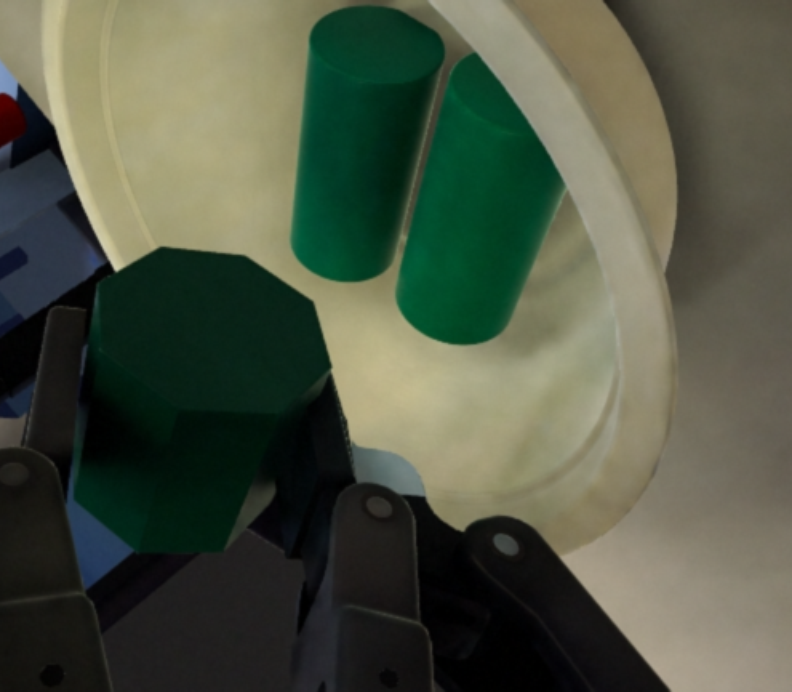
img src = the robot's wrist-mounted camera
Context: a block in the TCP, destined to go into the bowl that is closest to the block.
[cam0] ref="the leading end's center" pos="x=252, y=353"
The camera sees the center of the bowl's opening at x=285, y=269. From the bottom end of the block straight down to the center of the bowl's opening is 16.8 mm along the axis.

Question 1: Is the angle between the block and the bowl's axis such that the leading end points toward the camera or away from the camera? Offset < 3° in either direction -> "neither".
Away

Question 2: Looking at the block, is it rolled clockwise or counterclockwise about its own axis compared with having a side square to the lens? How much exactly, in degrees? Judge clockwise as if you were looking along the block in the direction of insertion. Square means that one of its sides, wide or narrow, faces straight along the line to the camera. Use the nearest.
22° counterclockwise
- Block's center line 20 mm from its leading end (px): x=188, y=405
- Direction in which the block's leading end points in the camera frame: [0.55, -0.46, 0.70]
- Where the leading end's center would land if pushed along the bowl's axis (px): x=309, y=307
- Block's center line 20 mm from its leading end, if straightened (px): x=177, y=414
